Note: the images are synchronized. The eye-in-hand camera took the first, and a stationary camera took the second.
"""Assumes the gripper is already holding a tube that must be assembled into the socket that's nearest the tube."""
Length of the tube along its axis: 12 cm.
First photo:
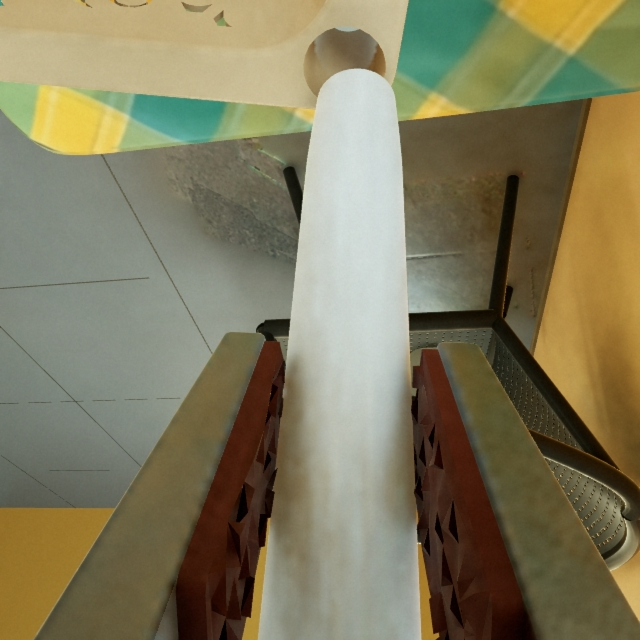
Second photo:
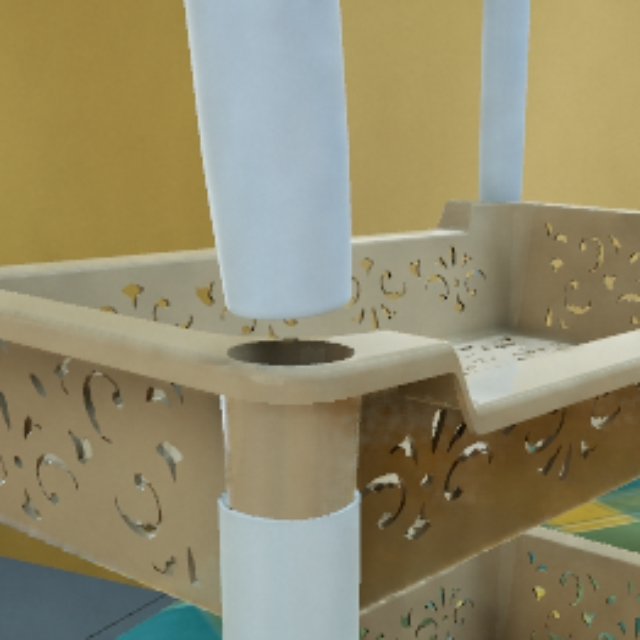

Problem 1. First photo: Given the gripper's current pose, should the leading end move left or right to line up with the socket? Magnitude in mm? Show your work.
Leading end at x=356, y=102, socket at x=344, y=68
Gap along the axis ≈ 7.0 mm
Pushed straight in, it lands at x=356, y=84
Its miss has a component of 13.4 px right
Scale that way ≈ 5.0 px/mm
Offset = 13.4 / 5.0 = 2.7 mm
Answer: left, 2.7 mm

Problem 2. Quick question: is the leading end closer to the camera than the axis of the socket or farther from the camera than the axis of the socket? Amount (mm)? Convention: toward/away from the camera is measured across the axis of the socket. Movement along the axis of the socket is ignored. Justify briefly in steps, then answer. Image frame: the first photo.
The first photo: leading end at x=356, y=102, socket at x=344, y=68
The second photo: leading end at x=289, y=303, socket at x=291, y=352
Let g be the gap along the axis, d the offset away from the first photo's camera, and s the offset to the right in the first photo
s ≈ 2.7 mm
In the first photo it looks 5.8 mm out along the axis: 0.46 g + 0.89 d - 0.02 s = 5.8
In the second photo it looks 6.0 mm out along the axis: 0.98 g - 0.15 d - 0.14 s = 6.0
Solving: g = 7.0 mm, d = 3.0 mm
Answer: farther, 3.0 mm

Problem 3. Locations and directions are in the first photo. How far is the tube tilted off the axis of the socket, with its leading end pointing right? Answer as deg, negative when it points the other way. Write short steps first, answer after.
Leading end at x=356, y=102
50 mm back along its center line: x=349, y=321
If it were straight, that would be at x=347, y=298
The difference has a component of 3.8 px right
At about 7.0 px/mm, that's 3.8 / 7.0 = 0.5 mm
Its rear end leans asin(0.5 / 50) = 1° that way, so its leading end points left
Answer: -1

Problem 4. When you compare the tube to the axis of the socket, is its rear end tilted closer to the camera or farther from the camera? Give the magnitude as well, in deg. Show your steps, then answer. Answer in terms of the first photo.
If it were straight, the tube would be seen about 30° from end-on
It's seen about 37° from end-on
Its rear end leans 37 - 30 = 7° farther from the camera, so its leading end points closer to the camera
Answer: farther, 7°
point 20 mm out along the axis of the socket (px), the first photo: x=340, y=126
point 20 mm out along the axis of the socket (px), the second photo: x=289, y=194
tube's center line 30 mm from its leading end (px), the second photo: x=267, y=50
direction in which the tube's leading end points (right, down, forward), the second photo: [0.02, 0.95, 0.30]
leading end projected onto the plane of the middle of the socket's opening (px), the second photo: x=290, y=359

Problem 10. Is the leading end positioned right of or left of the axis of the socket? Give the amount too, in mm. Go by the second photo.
left, 0.2 mm
